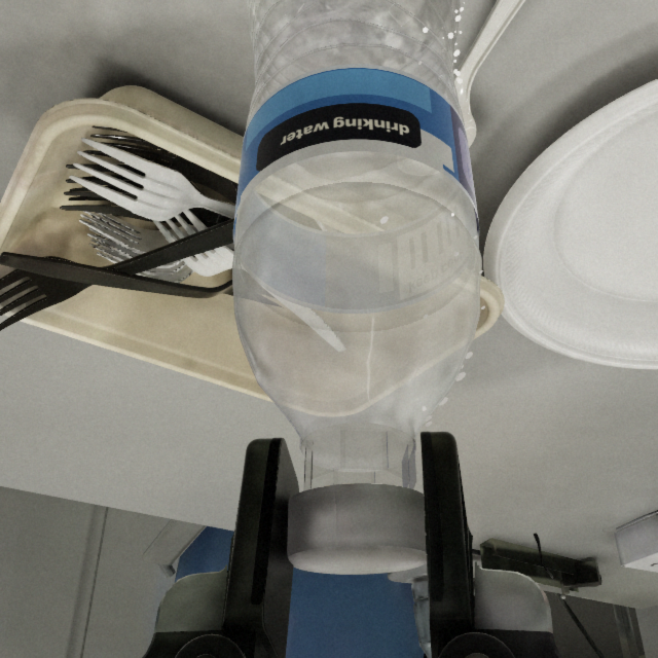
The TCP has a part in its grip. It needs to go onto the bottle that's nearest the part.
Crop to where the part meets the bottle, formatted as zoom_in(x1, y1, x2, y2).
zoom_in(220, 428, 450, 658)
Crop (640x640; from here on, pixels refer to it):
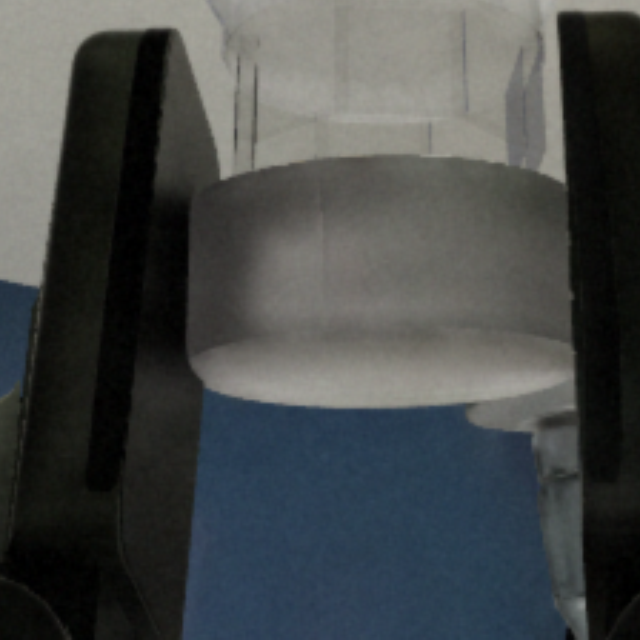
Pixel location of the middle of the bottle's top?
[383, 168]
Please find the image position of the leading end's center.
[380, 206]
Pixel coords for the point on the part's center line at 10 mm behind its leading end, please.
[385, 345]
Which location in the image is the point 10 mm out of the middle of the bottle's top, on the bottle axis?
[385, 300]
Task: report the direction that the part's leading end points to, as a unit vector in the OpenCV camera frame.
[-0.01, -0.88, 0.47]
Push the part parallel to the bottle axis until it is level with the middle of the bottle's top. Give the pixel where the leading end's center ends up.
[380, 167]
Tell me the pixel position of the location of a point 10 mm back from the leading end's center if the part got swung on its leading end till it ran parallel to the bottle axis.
[382, 341]
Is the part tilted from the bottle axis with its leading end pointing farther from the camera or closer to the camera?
Closer
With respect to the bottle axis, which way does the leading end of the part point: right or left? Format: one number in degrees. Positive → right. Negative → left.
-1
